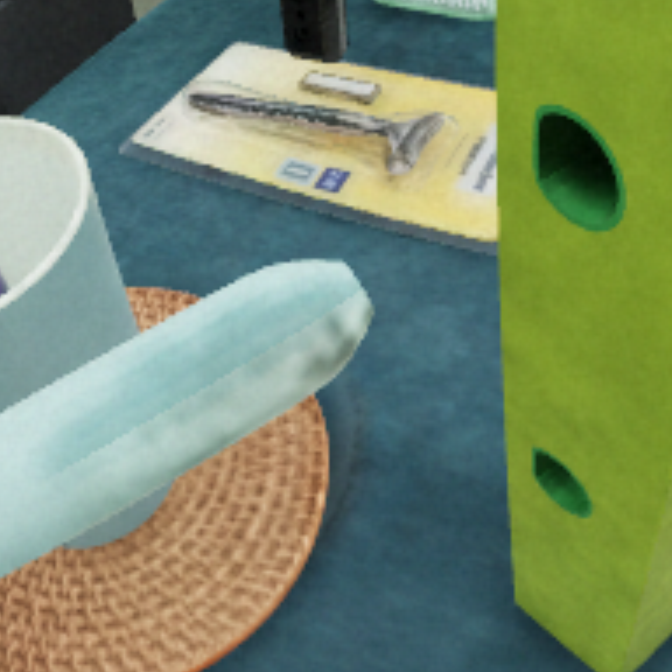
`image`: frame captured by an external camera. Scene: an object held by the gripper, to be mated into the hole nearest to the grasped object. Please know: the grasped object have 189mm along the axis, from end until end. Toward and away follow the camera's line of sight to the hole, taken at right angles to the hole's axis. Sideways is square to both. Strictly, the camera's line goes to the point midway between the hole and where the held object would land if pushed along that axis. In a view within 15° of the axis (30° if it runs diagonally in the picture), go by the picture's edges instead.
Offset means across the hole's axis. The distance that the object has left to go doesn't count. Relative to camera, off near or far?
Far
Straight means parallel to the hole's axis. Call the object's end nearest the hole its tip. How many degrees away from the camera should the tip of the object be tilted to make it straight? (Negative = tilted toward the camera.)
10°
